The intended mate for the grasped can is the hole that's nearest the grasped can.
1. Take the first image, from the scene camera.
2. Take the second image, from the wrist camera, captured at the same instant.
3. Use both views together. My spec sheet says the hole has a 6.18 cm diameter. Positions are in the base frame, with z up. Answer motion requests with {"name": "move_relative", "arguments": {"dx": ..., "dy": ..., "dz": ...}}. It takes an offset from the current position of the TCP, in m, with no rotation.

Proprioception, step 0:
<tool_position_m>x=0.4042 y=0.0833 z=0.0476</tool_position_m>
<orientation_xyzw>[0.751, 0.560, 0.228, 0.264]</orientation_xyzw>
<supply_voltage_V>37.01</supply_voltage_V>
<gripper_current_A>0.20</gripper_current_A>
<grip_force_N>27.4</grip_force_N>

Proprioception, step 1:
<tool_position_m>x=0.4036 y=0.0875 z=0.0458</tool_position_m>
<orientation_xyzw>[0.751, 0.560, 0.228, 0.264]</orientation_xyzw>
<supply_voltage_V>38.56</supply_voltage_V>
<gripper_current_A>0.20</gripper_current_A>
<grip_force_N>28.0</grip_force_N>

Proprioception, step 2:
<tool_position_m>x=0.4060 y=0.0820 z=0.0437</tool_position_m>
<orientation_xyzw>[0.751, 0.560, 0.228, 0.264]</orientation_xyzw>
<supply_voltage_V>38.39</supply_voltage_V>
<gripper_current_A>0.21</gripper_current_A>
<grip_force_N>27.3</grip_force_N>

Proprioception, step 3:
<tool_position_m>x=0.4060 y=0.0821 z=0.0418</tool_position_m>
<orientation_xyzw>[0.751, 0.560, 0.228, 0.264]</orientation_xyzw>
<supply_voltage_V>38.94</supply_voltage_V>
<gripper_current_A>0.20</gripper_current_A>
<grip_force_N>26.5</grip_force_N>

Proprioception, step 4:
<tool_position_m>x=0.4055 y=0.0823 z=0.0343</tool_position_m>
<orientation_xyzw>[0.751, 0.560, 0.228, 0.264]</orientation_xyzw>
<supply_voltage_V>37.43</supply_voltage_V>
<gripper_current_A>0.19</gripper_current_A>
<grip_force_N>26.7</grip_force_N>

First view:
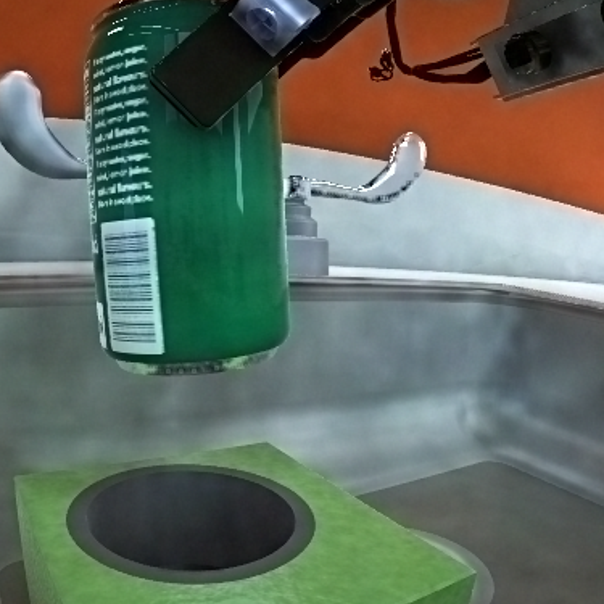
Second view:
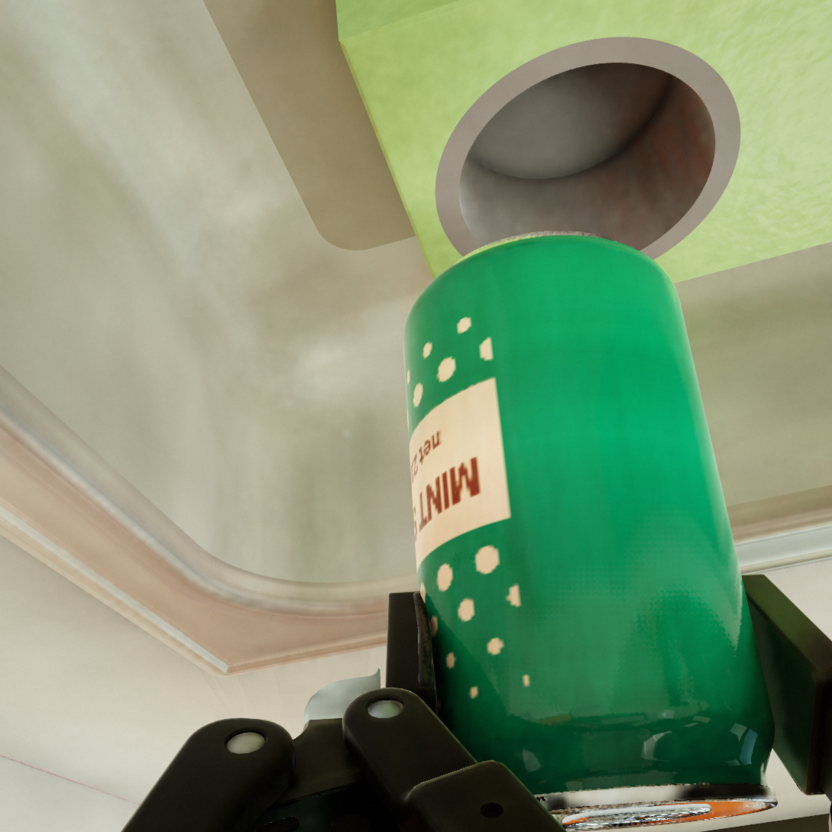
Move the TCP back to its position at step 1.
{"name": "move_relative", "arguments": {"dx": -0.0019, "dy": 0.0052, "dz": 0.0115}}
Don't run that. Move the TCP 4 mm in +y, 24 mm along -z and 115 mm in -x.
{"name": "move_relative", "arguments": {"dx": -0.1150, "dy": 0.0040, "dz": -0.0240}}
